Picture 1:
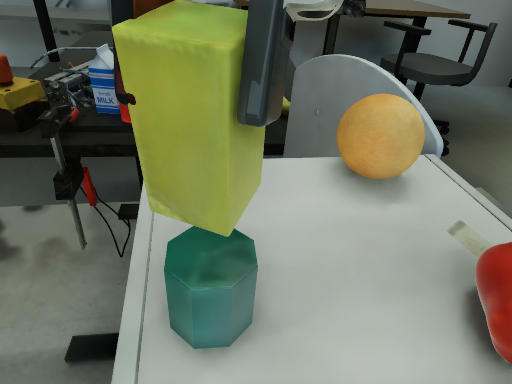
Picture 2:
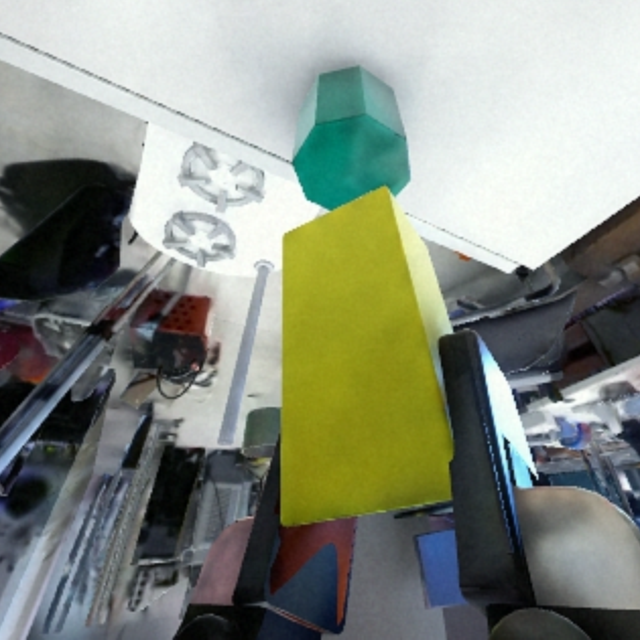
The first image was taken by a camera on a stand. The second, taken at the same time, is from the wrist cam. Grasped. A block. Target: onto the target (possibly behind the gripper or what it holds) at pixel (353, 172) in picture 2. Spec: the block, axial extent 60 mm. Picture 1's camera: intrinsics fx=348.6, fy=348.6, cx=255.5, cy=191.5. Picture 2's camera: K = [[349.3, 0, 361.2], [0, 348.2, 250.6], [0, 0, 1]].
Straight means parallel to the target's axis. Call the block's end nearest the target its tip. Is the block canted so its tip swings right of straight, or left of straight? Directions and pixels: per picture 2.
Left
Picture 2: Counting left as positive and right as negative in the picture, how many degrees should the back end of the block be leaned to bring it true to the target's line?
4.3°
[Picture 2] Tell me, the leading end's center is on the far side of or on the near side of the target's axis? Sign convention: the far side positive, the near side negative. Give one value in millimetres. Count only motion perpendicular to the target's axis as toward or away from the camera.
1.8
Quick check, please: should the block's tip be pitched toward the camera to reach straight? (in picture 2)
No
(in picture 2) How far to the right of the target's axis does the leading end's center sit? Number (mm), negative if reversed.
0.4
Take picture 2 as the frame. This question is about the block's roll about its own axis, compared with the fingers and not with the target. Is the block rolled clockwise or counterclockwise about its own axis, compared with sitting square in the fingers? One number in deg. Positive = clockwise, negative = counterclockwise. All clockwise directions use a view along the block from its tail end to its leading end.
5.0
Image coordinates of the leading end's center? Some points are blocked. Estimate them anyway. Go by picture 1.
(208,197)
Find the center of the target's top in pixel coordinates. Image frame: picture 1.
(211,253)
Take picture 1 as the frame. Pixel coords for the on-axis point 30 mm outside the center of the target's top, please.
(211,193)
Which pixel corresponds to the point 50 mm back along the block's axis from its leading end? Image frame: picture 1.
(201,59)
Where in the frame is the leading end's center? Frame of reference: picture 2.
(359,240)
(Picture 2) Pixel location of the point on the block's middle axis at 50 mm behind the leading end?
(392,444)
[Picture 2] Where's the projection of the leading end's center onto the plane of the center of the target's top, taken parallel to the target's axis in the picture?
(355,177)
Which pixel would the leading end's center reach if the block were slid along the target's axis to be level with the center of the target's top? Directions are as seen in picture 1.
(208,255)
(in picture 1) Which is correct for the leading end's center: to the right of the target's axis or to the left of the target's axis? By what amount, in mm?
Left, 1.2 mm
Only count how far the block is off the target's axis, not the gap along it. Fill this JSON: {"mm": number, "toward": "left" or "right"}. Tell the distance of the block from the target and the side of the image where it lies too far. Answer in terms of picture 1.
{"mm": 1.2, "toward": "left"}
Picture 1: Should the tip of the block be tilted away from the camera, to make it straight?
No
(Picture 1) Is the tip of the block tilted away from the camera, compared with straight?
Yes
